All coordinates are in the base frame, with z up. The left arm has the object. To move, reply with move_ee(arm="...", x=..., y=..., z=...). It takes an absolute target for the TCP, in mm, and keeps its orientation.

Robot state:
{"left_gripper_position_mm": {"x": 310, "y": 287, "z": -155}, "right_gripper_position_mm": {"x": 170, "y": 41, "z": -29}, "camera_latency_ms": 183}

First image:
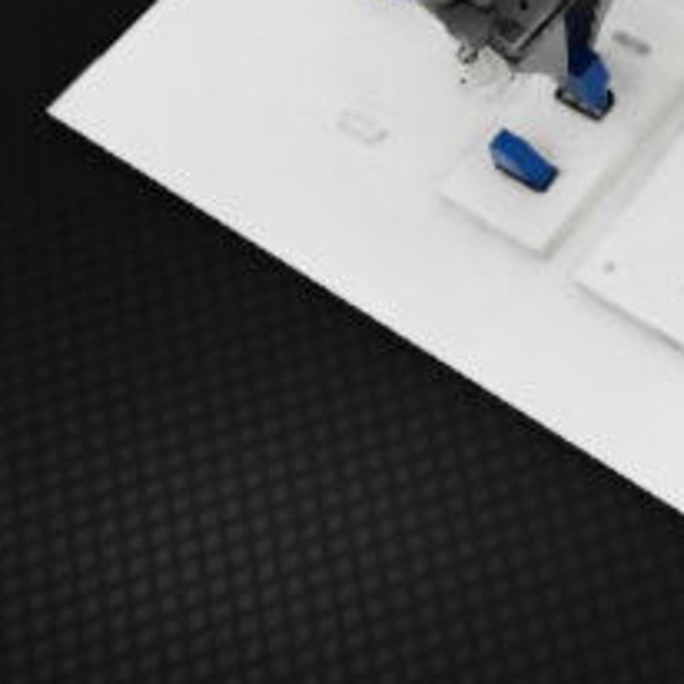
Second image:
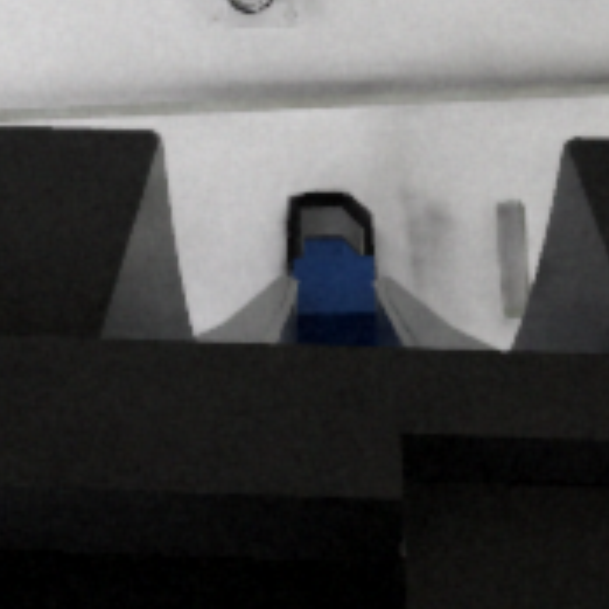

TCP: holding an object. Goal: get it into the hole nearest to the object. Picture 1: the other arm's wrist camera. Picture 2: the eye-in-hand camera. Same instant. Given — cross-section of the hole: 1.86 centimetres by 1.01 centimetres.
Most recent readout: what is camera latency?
183 ms
